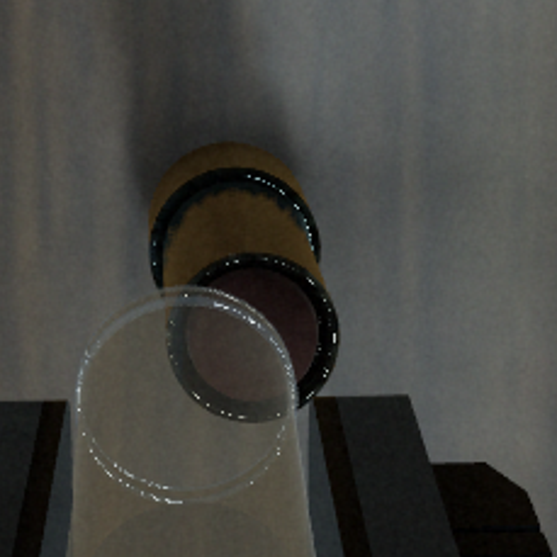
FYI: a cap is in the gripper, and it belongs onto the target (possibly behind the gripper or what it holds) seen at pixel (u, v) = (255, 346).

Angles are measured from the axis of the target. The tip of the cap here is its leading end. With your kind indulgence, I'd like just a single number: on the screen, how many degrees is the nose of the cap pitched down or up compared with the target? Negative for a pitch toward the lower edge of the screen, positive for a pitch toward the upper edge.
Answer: +7°

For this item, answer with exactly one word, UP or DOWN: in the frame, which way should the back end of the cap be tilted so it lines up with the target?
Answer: UP

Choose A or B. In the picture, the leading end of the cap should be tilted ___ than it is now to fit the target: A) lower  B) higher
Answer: A

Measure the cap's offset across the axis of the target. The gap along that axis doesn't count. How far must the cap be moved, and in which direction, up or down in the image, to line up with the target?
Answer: 2 mm up

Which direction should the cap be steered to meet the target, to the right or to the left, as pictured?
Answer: It should be steered to the right.

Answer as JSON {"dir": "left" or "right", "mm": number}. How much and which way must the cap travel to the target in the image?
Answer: {"dir": "right", "mm": 6}
